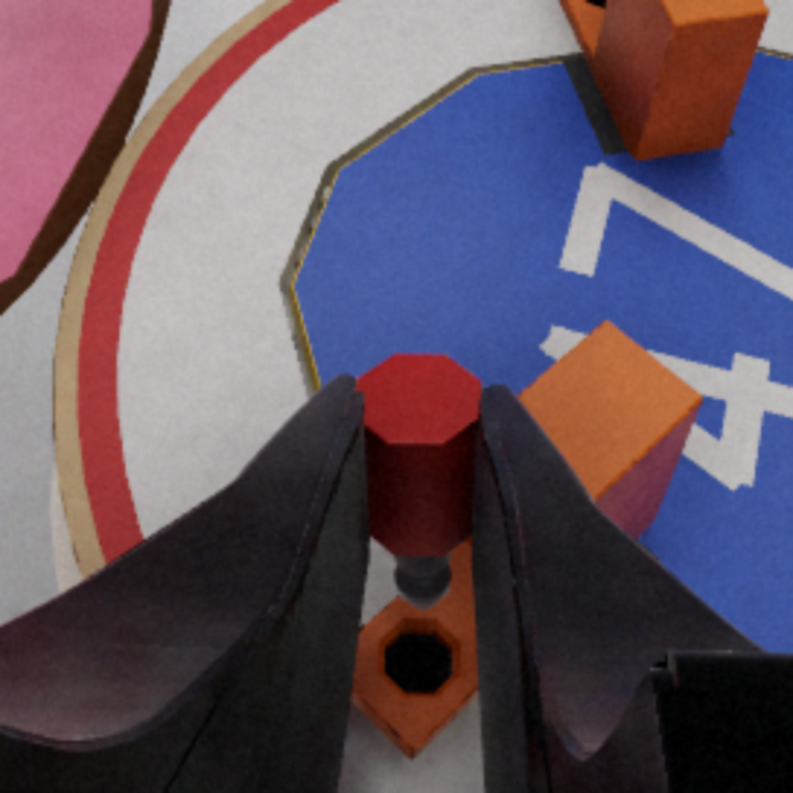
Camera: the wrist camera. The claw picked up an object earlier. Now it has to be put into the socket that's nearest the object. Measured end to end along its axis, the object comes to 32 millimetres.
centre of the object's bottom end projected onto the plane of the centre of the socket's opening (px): (417, 638)
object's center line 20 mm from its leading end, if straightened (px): (439, 512)
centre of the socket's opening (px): (419, 657)
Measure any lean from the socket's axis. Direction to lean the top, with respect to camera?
Toward the camera.
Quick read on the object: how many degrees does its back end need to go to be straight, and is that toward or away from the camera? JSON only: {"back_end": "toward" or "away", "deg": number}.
{"back_end": "toward", "deg": 10.6}
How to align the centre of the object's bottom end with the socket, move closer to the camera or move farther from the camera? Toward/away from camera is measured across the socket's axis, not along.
closer
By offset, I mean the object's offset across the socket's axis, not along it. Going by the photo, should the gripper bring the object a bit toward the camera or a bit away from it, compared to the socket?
A bit toward the camera, 2.2 mm.
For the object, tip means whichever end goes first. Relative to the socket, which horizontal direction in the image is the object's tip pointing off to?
Right
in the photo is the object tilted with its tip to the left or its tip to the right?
right
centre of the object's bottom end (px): (423, 602)
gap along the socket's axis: 9.3 mm
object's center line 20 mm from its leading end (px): (419, 477)
